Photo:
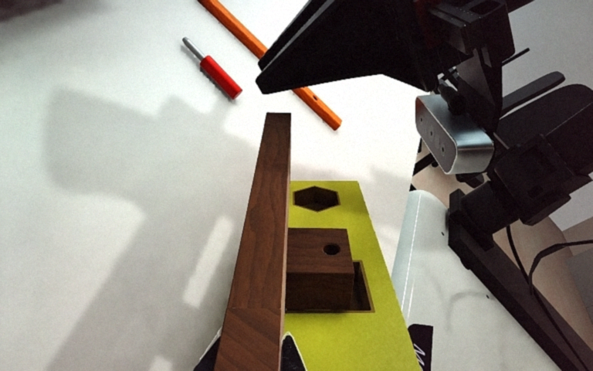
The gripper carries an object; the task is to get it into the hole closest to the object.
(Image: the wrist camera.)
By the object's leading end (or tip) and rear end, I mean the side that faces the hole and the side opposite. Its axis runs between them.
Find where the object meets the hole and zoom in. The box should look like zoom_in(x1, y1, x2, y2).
zoom_in(180, 140, 390, 350)
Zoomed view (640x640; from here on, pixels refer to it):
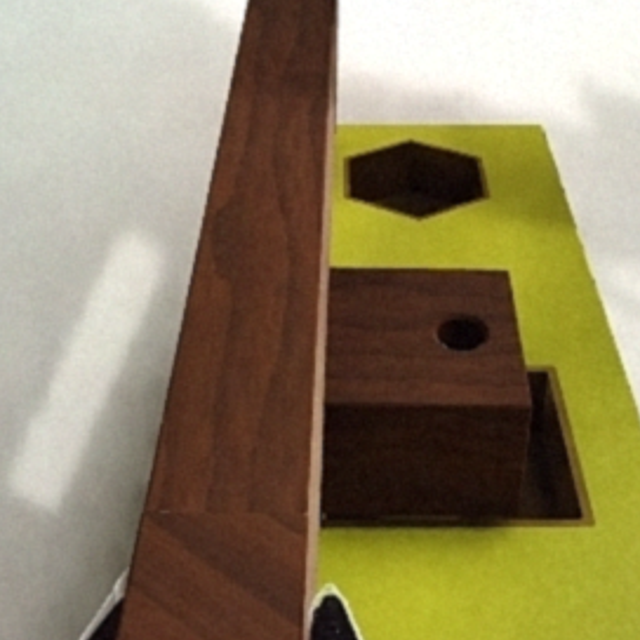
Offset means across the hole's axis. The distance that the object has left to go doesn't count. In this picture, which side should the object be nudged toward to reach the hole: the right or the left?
It should be nudged toward the right.
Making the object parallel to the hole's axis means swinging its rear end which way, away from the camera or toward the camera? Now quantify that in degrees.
3.3° away
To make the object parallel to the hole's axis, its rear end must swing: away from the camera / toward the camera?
away
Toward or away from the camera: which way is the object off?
Toward the camera
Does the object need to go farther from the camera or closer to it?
Farther from the camera, by 3.7 mm.
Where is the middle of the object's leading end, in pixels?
(395, 438)
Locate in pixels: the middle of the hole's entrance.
(444, 439)
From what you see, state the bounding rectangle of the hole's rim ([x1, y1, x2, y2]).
[323, 371, 583, 520]
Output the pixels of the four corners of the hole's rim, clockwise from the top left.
(325, 371), (547, 371), (583, 519), (323, 520)
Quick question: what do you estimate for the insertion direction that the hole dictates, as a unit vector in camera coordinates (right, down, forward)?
[0.00, 0.88, 0.47]
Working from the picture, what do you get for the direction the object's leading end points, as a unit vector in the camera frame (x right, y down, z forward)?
[-0.02, 0.86, 0.52]
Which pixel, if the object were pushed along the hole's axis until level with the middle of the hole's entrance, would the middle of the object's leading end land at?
(395, 454)
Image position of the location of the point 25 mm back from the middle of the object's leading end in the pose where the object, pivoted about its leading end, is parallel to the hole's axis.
(399, 294)
